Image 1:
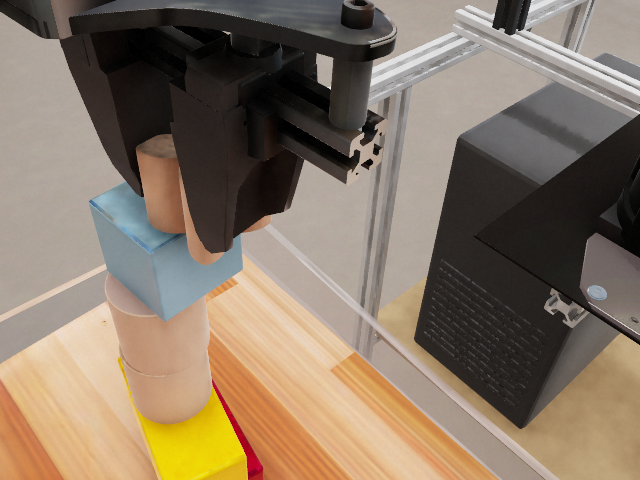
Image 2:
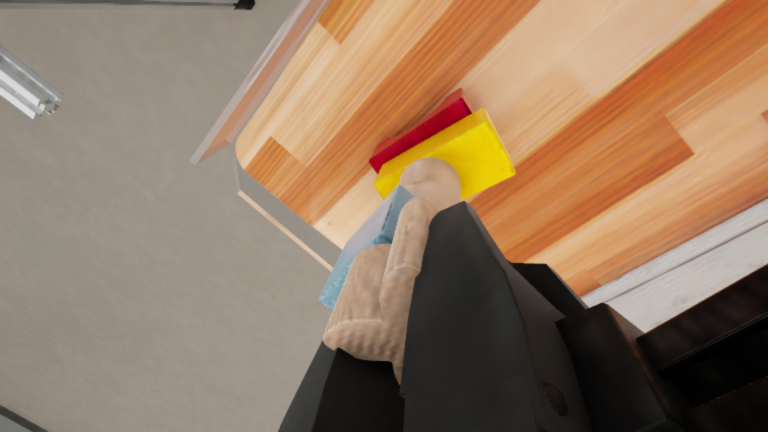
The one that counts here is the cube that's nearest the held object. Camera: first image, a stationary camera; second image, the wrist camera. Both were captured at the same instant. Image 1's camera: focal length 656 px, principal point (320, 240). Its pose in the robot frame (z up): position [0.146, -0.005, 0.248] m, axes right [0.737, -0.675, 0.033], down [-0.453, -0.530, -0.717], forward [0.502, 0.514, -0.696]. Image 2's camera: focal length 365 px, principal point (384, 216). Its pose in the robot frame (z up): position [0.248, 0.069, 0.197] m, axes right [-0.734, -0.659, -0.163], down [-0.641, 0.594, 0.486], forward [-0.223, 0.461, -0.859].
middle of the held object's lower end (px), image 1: (210, 219)
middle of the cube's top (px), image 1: (163, 199)
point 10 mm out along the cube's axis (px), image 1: (158, 171)
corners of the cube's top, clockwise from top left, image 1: (86, 200), (175, 153), (240, 199), (150, 254)
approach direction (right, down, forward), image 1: [-0.03, 0.72, 0.70]
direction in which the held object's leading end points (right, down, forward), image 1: [-0.05, 0.71, 0.70]
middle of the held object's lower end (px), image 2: (423, 260)
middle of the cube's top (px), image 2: (393, 303)
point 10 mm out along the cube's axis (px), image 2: (387, 333)
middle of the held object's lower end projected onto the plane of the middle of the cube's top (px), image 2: (424, 259)
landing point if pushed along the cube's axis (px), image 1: (210, 221)

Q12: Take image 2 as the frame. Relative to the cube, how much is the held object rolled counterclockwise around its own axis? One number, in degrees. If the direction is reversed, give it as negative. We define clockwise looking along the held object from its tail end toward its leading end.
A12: 2

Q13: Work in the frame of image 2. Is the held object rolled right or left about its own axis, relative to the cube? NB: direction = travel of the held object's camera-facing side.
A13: left

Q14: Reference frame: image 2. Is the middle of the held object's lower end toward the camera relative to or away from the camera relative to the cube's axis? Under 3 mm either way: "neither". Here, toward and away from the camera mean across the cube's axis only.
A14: toward

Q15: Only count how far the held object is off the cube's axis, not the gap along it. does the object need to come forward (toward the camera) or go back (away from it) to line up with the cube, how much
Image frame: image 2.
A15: back, 15.2 mm

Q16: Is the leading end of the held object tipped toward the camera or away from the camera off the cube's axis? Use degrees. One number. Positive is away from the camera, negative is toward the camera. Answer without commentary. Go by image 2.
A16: 1

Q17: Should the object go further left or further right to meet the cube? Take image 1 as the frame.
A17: left
